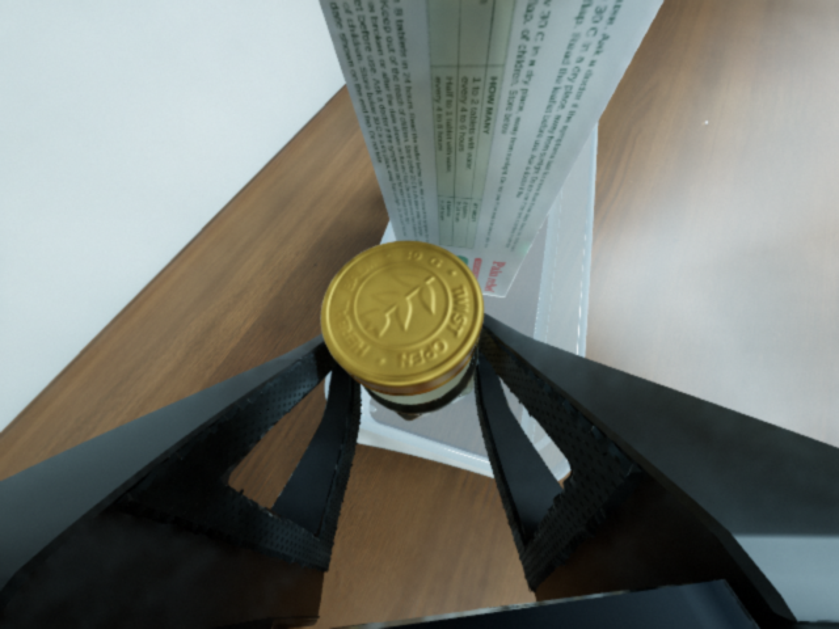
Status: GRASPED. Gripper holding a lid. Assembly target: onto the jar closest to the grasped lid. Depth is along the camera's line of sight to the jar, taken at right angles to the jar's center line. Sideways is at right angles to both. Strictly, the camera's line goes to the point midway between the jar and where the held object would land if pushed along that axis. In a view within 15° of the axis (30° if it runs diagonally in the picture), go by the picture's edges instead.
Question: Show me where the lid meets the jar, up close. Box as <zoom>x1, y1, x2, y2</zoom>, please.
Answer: <zoom>290, 220, 510, 440</zoom>
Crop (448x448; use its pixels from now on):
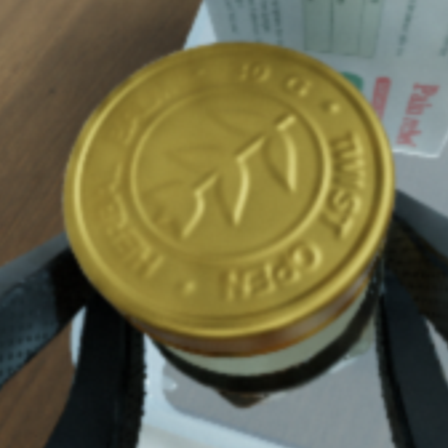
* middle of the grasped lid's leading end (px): [235, 203]
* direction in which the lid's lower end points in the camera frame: [0.06, 0.44, 0.90]
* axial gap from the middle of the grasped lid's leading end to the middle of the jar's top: 5 mm
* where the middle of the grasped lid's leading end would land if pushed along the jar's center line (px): [240, 215]
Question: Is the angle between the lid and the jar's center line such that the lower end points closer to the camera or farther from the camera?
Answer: closer
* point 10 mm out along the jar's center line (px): [236, 218]
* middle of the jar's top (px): [246, 241]
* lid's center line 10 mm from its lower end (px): [226, 167]
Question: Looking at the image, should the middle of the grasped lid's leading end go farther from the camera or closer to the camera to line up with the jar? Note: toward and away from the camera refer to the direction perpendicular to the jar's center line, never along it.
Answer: closer
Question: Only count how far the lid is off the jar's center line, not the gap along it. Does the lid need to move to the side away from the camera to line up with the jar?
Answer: No
